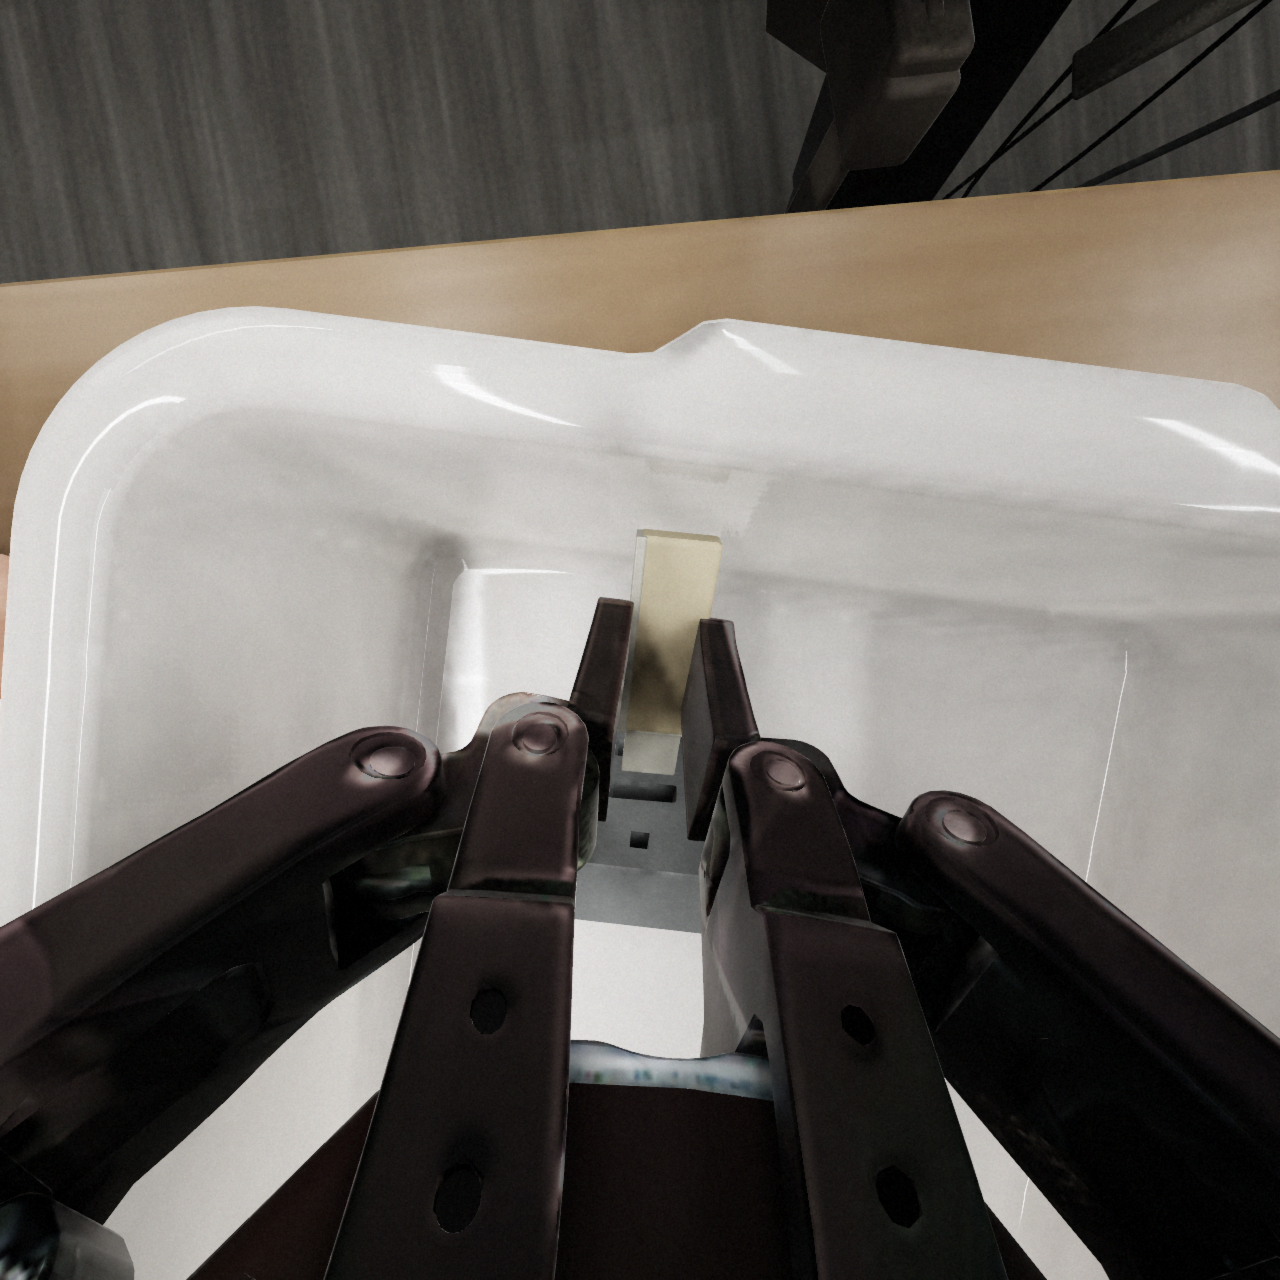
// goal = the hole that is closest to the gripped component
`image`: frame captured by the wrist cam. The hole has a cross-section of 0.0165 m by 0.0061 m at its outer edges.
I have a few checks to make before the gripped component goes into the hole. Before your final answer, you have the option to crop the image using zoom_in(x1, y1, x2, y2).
zoom_in(520, 530, 860, 870)
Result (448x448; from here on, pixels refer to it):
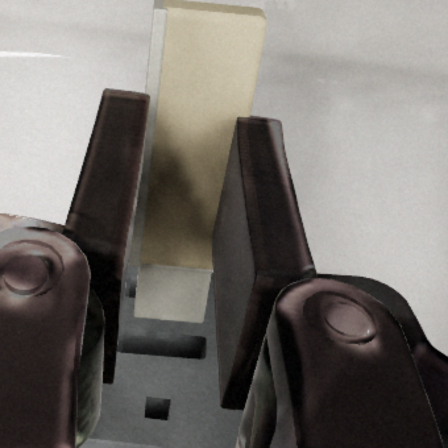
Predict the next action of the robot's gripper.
Tilt the gripped component's tail end 3° toward the viewer, pivoting on its leading end. Move the gripped component 4 mm away from the viewer. Then push it straight in.
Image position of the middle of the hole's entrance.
[162, 344]
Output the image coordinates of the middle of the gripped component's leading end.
[168, 314]
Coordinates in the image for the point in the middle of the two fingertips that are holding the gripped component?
[190, 152]
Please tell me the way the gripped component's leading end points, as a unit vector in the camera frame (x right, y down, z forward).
[-0.09, 0.86, 0.50]
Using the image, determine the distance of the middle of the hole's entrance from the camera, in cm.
14.2 cm
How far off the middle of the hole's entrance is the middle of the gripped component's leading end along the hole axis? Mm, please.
12 mm
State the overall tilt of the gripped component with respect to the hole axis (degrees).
3
